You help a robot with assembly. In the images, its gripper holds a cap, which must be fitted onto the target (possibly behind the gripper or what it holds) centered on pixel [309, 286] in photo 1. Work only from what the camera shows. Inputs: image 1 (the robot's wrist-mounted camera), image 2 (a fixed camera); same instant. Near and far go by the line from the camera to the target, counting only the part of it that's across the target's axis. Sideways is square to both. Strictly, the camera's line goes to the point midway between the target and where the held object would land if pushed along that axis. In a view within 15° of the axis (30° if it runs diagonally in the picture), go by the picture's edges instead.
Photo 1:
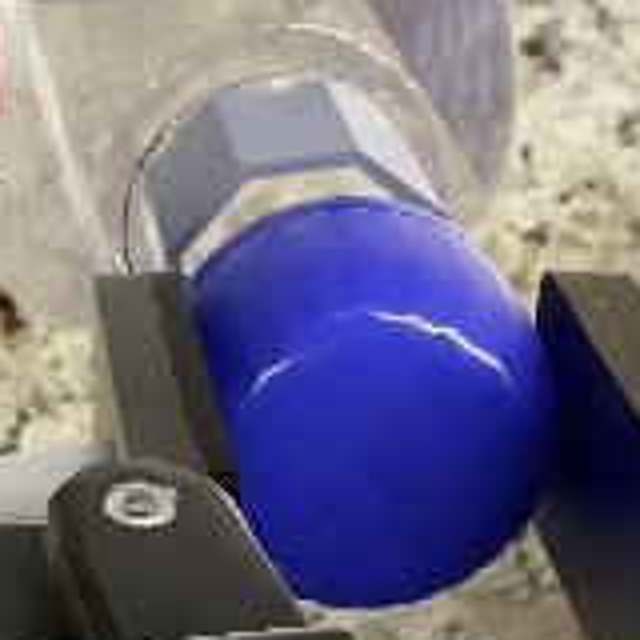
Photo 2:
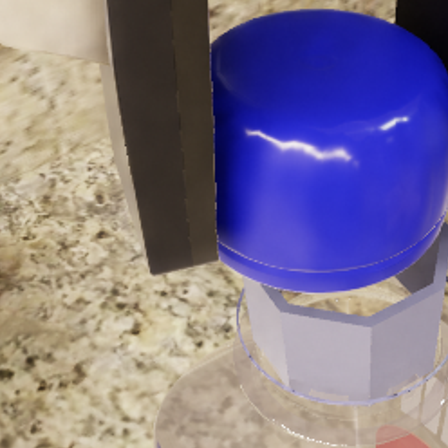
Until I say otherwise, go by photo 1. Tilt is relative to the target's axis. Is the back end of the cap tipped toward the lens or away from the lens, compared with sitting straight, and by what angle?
Toward the lens, 2.2°
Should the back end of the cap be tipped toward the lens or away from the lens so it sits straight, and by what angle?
Away from the lens, 2.2°
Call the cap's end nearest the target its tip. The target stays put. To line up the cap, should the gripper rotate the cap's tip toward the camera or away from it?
Rotate the tip 2.2° toward the camera.
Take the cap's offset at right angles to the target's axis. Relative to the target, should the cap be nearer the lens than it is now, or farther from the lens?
Nearer
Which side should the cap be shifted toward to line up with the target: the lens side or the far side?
the lens side
